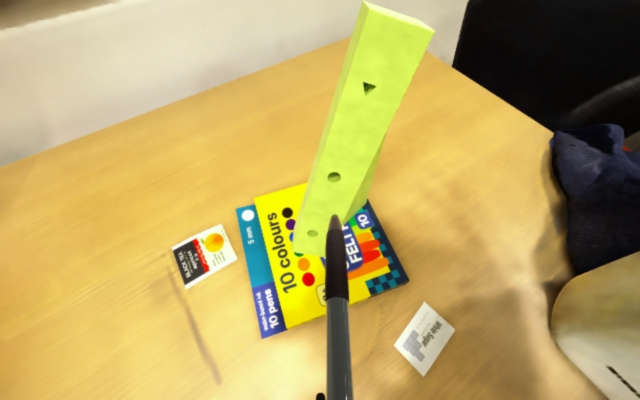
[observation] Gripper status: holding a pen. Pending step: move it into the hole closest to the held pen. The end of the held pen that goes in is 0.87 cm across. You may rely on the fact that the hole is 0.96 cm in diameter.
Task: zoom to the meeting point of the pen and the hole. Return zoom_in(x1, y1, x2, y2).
zoom_in(250, 140, 390, 280)
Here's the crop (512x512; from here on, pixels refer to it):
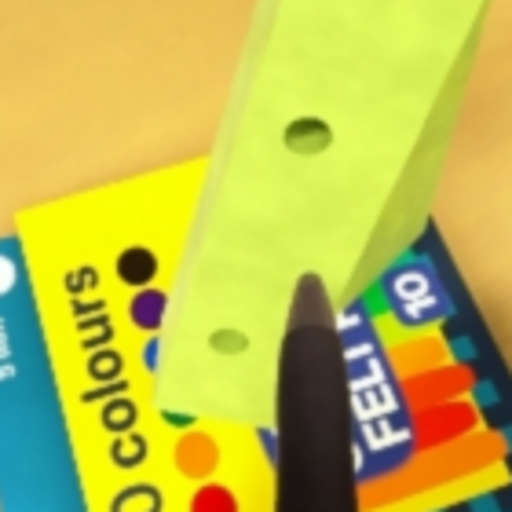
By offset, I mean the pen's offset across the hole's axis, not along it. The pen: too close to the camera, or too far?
Too close
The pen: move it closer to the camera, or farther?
Farther
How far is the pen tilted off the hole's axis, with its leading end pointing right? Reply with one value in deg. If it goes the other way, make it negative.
0
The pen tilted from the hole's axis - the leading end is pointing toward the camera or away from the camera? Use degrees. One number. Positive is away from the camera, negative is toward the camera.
0
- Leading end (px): (310, 279)
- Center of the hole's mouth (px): (307, 136)
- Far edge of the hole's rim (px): (308, 155)
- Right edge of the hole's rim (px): (332, 135)
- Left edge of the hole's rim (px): (283, 137)
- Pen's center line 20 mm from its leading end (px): (312, 377)
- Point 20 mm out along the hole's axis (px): (309, 204)
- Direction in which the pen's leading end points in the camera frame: [0.02, -0.68, 0.74]
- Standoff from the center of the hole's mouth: 42 mm
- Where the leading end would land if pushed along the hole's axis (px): (305, 124)
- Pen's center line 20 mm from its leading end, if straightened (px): (313, 377)
